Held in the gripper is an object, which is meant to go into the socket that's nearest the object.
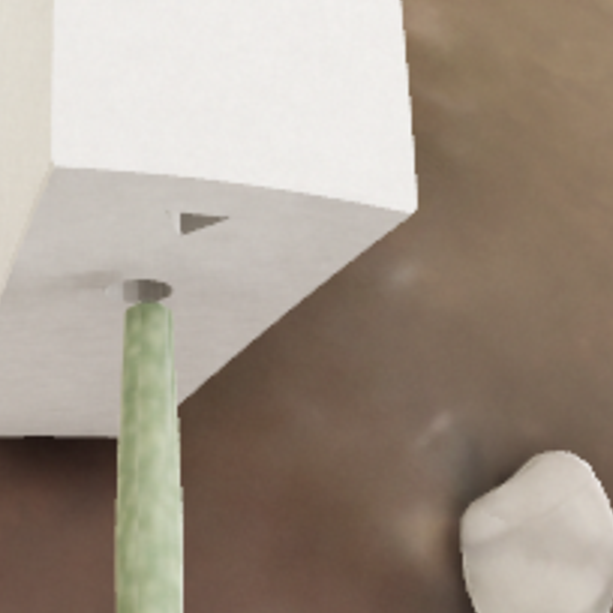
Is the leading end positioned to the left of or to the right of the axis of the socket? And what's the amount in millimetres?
Right, 0.8 mm

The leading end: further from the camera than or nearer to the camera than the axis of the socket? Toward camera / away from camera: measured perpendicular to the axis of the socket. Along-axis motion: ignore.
Nearer

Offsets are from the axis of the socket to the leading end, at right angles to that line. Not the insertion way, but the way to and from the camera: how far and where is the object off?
4.6 mm too close to the camera

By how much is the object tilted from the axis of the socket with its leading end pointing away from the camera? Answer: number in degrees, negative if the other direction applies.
+8

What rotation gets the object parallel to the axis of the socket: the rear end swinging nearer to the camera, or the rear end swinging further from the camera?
Further
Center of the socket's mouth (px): [138, 291]
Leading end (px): [148, 304]
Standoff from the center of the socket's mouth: 3.1 mm
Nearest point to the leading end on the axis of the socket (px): [139, 322]
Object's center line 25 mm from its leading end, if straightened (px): [153, 585]
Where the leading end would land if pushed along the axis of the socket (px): [147, 271]
